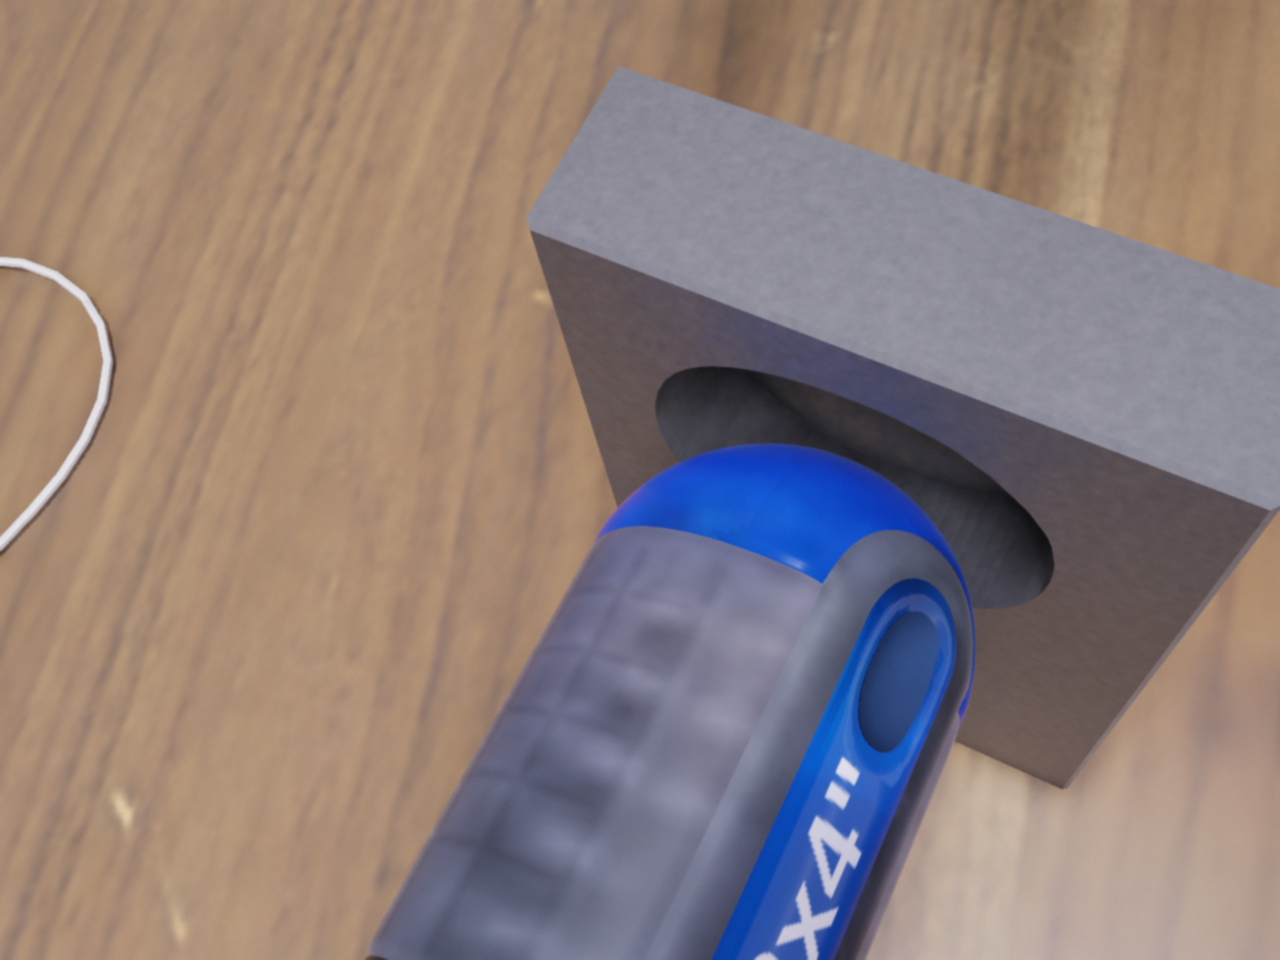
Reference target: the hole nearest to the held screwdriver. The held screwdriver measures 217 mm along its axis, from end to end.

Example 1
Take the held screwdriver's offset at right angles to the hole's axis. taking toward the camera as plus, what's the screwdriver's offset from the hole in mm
+2.0 mm
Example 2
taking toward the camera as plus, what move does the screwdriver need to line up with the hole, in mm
-2.0 mm
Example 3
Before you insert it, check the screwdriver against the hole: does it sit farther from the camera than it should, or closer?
Closer
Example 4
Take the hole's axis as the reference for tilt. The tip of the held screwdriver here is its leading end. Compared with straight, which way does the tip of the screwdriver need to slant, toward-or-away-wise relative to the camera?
Toward the camera
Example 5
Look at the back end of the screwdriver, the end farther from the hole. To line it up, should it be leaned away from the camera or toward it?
Away
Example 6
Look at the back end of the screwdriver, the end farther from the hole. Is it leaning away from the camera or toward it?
Toward it
